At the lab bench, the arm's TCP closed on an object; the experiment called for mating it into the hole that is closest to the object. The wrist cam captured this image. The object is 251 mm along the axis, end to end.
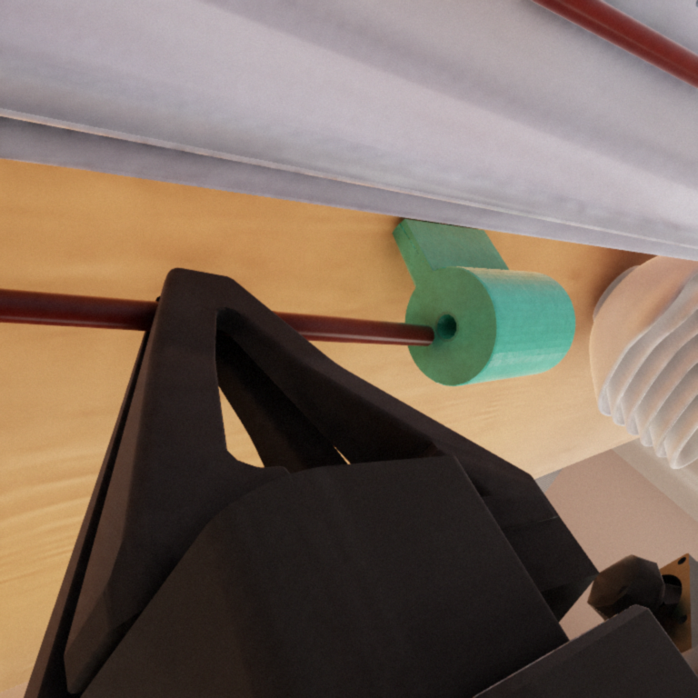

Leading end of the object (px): (425, 335)
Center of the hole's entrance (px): (446, 326)
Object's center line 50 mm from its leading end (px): (294, 326)
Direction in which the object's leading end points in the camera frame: [0.73, 0.03, 0.69]
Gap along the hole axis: 2 mm
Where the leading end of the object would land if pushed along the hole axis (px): (430, 335)

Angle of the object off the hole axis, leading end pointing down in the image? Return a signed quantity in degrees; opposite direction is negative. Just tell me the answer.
5

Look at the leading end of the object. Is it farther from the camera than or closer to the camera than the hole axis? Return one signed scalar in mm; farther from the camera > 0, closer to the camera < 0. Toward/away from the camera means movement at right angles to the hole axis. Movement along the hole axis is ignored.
7

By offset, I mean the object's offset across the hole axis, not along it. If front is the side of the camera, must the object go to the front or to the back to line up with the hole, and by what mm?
To the front, 7 mm.

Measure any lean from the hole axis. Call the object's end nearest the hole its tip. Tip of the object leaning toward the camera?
No
